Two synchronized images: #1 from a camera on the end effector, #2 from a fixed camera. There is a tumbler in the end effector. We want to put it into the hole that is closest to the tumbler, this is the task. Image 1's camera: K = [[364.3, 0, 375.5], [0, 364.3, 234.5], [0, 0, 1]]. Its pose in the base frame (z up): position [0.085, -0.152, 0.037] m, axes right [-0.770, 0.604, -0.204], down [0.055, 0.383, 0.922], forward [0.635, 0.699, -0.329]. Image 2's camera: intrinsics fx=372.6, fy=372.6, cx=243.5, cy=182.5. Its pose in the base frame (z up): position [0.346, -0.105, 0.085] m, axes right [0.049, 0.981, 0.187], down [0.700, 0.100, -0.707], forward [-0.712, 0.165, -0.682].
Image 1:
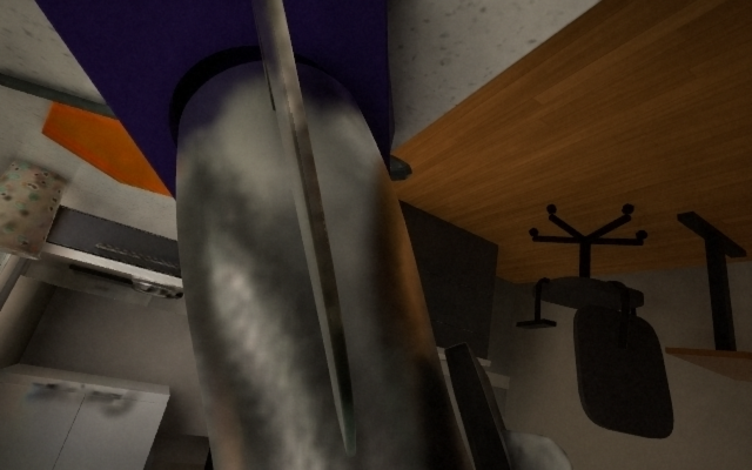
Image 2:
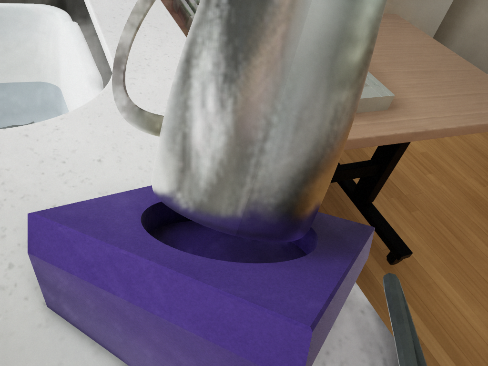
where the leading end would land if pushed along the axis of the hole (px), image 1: (276, 128)
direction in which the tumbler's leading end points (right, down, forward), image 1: [-0.28, -0.84, 0.47]
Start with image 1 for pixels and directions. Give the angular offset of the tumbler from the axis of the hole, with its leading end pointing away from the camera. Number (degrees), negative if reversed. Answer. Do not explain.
-8
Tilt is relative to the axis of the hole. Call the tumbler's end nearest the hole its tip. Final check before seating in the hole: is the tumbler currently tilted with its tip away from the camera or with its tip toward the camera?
It is tilted with its tip 8° toward the camera.
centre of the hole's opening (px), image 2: (231, 222)
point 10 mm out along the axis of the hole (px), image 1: (270, 150)
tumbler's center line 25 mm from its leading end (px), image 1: (286, 178)
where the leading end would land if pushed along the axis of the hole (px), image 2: (228, 218)
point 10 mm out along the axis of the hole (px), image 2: (233, 203)
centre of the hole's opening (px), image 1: (269, 136)
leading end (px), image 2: (230, 206)
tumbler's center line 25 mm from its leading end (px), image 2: (245, 158)
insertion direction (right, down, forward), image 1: [-0.21, -0.77, 0.60]
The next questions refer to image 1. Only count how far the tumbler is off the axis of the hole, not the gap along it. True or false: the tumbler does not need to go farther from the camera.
False
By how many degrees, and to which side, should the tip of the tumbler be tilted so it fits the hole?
6° to the right
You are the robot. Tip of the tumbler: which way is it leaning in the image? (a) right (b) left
b
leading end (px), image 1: (277, 136)
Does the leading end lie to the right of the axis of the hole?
yes
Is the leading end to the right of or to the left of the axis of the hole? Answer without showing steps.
right
